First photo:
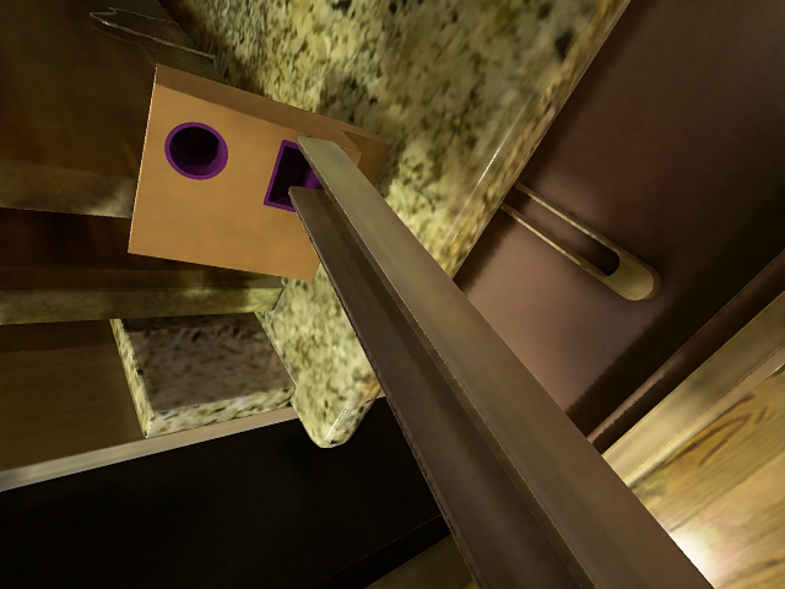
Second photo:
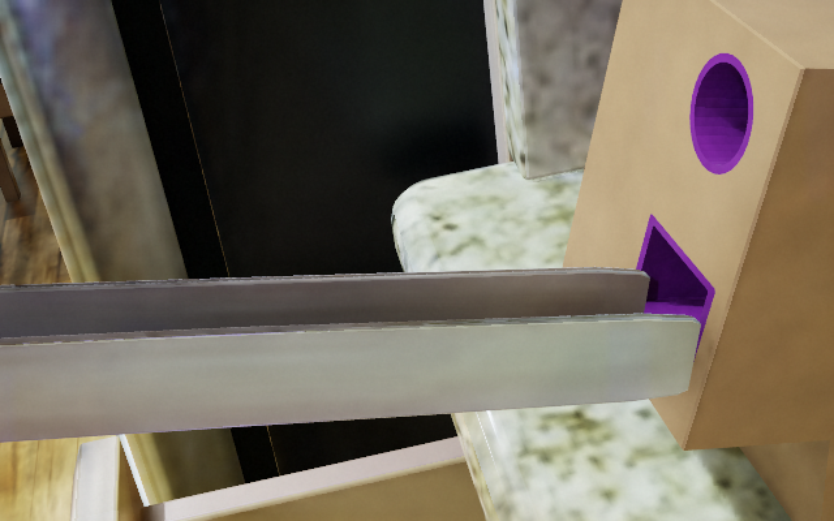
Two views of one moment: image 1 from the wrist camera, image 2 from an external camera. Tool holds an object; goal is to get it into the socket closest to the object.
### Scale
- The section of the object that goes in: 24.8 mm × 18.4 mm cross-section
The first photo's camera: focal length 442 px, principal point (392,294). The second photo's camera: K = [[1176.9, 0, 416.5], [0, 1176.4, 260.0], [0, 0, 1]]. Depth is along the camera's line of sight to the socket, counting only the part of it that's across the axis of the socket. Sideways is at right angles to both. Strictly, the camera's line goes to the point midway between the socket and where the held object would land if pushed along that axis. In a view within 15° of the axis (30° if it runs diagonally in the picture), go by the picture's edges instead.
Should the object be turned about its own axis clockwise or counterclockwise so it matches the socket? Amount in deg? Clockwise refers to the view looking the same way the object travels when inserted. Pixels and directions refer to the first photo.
8° clockwise
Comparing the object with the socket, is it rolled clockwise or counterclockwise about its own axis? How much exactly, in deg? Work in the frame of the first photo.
8° counterclockwise
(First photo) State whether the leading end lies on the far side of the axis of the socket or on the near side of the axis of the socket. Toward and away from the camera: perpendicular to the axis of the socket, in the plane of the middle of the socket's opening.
Near side
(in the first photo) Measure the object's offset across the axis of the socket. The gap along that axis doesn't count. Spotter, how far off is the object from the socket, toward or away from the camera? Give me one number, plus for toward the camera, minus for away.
+4 mm
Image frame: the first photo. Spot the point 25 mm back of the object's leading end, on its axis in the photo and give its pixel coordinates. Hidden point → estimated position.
(325,189)
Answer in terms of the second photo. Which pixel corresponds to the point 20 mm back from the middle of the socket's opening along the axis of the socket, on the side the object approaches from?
(580,299)
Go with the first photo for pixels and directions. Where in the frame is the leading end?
(310,166)
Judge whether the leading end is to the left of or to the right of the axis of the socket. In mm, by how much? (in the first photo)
8 mm right
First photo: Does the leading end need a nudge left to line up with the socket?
Yes
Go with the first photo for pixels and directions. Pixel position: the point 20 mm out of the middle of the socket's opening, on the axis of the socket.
(307,199)
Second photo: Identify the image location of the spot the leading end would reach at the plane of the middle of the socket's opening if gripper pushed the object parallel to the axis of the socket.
(683,328)
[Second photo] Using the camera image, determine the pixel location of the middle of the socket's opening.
(668,296)
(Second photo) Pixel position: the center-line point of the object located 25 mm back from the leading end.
(552,334)
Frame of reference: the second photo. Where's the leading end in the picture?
(665,329)
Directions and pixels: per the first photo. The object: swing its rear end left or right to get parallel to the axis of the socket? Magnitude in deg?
0°
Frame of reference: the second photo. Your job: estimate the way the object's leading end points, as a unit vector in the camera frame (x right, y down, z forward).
[0.96, -0.03, 0.28]
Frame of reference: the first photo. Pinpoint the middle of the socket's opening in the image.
(297,180)
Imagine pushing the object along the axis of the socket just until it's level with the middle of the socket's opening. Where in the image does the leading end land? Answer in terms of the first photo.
(308,163)
